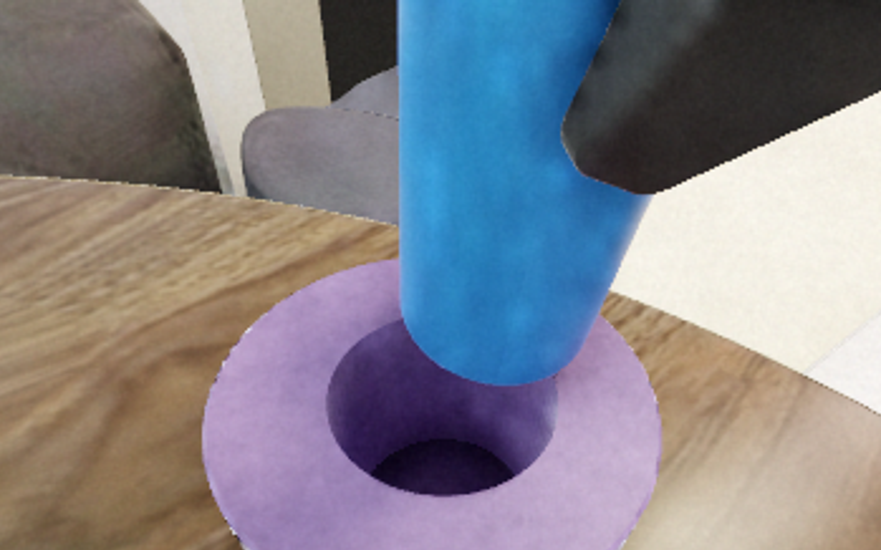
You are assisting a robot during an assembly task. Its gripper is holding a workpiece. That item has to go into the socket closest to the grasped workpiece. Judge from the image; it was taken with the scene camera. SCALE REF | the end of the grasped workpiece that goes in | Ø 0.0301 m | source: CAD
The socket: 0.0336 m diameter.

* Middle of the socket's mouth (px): (446, 393)
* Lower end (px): (496, 307)
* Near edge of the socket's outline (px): (434, 496)
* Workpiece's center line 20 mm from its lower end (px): (519, 206)
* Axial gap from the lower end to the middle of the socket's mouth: 4.4 mm
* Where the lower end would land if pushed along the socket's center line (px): (494, 327)
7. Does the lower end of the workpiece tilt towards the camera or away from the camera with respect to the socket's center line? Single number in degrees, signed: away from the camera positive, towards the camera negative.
+8
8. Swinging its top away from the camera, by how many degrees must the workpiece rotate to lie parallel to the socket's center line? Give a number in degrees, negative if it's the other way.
+8
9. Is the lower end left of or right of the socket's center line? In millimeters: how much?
6.6 mm right
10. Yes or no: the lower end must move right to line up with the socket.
No
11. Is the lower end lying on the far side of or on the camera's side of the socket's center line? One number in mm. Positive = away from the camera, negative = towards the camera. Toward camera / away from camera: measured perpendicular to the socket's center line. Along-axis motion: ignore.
+14.6
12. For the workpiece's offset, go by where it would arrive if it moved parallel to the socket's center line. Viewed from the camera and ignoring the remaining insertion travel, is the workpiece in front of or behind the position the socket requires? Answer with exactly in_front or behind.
behind
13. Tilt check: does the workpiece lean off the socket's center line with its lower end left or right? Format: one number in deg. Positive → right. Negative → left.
-3
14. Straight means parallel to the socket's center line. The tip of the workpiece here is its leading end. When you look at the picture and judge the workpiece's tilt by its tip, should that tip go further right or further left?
The tip should go further right.
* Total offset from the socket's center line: 16.0 mm
